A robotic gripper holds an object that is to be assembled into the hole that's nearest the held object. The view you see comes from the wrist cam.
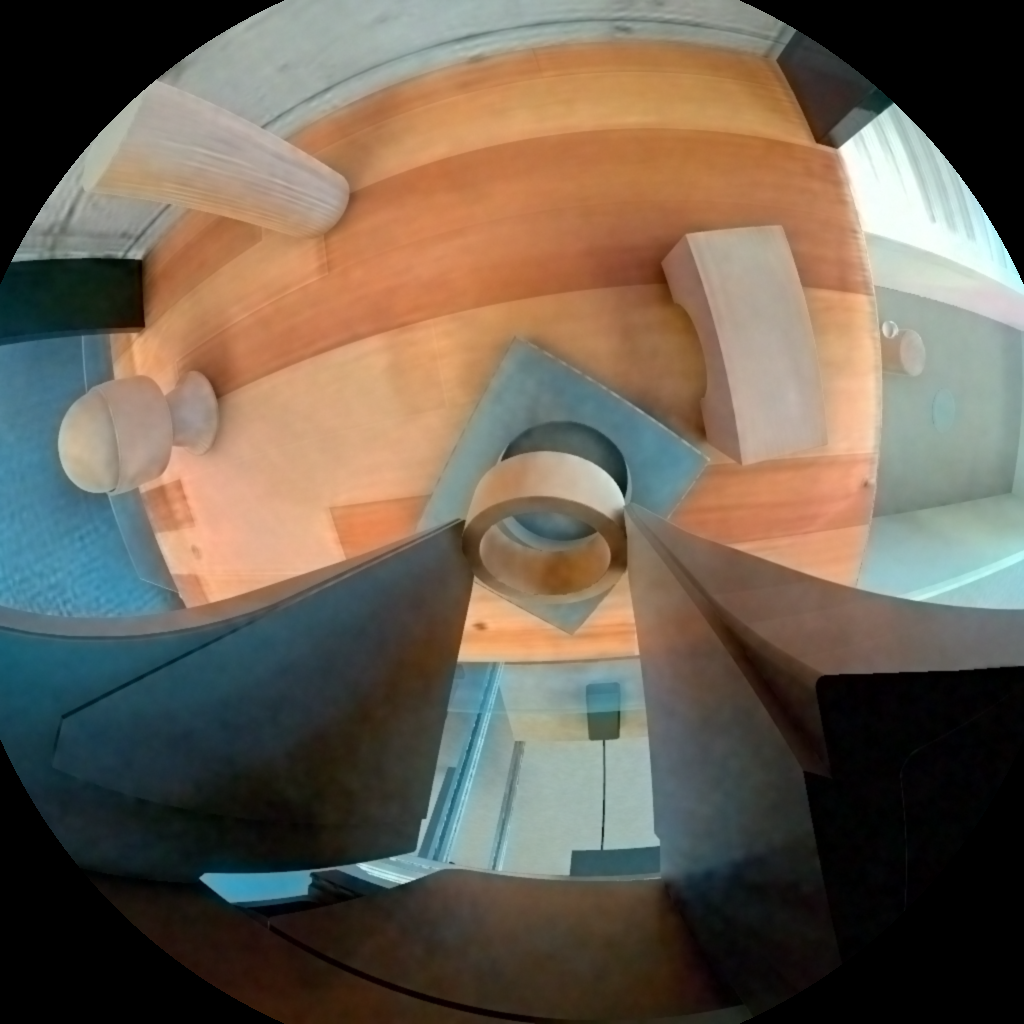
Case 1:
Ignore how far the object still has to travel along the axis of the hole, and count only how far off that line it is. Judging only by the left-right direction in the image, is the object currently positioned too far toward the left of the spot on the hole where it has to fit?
Yes

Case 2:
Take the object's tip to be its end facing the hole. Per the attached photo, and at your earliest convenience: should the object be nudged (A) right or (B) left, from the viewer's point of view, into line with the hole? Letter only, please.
A

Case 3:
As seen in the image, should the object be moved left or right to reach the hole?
Right

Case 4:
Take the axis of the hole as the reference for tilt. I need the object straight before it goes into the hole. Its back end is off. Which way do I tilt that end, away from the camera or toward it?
Toward the camera.

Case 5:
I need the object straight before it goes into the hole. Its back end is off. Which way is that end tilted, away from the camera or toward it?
Away from the camera.

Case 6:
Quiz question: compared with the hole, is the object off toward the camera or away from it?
Away from it

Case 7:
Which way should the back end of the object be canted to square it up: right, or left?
It should be canted left.
